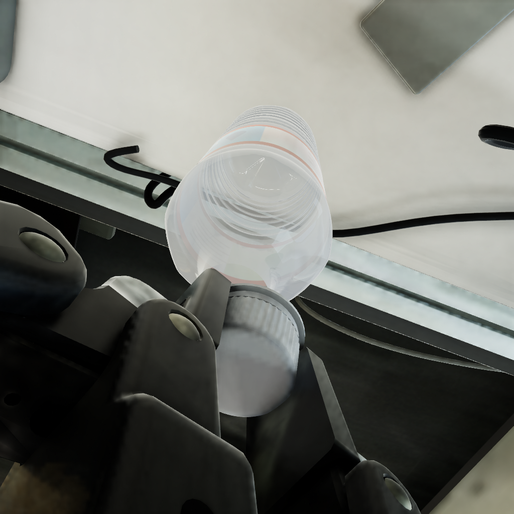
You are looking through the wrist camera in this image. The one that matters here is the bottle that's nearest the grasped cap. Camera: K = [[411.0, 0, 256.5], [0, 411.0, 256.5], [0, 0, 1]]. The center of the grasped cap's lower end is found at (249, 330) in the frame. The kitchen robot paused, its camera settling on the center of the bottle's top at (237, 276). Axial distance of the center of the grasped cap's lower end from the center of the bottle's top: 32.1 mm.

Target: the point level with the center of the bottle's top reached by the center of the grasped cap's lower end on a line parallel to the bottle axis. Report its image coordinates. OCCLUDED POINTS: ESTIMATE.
(260, 269)
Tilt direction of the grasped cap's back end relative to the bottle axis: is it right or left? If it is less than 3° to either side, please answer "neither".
left
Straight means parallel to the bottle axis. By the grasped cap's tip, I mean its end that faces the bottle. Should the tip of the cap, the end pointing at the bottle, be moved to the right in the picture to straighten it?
No
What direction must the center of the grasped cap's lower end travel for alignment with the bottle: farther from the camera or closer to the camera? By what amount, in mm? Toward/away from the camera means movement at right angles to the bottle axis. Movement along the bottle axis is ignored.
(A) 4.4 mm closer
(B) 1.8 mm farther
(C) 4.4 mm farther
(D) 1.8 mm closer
C
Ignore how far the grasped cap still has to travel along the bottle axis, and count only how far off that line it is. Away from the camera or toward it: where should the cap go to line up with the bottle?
Away from it
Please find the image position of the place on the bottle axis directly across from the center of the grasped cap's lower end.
(221, 338)
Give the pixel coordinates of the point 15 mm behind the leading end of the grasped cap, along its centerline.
(237, 370)
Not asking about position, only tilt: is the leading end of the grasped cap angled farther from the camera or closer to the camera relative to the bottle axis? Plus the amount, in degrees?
farther, 1.0°
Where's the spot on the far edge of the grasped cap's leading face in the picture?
(240, 371)
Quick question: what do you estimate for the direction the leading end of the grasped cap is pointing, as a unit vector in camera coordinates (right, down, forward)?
[0.17, -0.42, 0.89]
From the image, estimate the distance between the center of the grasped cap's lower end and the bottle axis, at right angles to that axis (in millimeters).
8.0 mm
